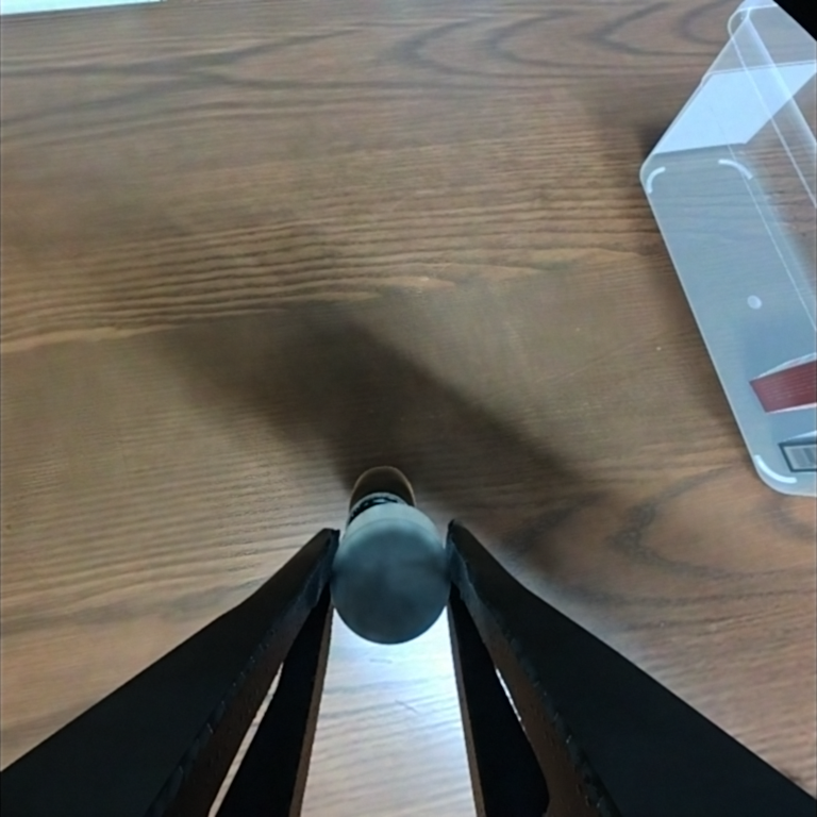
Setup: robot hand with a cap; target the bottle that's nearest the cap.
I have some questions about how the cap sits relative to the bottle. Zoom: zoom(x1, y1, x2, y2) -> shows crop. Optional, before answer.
zoom(330, 470, 500, 640)
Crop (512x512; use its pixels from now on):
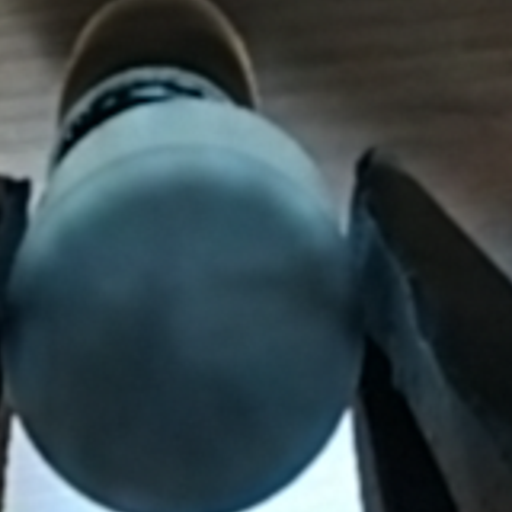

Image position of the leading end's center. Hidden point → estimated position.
[185, 260]

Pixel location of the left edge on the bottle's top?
[48, 198]

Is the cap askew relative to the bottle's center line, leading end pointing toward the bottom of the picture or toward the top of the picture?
up

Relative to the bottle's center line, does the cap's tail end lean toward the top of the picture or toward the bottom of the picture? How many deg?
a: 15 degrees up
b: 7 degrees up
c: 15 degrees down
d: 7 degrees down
d

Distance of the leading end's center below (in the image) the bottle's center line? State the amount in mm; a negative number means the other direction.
0.3

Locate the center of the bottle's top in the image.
[148, 197]

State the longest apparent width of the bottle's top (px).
209

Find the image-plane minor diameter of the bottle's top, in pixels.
195

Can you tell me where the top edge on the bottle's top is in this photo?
[150, 94]

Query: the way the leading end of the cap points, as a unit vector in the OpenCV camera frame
[-0.04, 0.09, 1.00]

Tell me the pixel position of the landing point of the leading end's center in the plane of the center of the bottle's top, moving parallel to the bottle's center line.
[190, 200]

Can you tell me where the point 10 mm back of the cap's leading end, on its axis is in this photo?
[184, 306]
